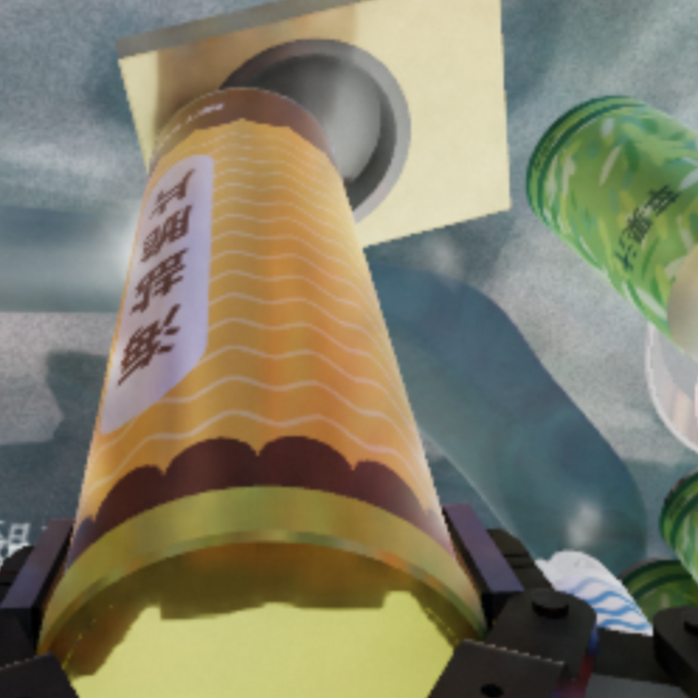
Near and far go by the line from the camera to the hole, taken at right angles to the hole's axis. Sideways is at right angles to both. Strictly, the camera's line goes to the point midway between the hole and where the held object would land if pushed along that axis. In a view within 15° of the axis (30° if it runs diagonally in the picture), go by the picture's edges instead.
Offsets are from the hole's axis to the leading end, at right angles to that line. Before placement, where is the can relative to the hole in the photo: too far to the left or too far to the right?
It's too far to the left.
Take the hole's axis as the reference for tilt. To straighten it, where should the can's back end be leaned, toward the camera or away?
It should be leaned away from the camera.
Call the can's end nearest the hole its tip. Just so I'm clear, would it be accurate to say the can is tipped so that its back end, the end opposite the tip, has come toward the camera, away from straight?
Yes
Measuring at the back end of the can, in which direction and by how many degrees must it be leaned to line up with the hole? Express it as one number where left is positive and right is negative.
-8°
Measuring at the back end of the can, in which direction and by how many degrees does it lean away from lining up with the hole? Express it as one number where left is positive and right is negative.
+8°
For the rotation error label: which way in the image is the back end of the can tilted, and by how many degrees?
Left, 8°
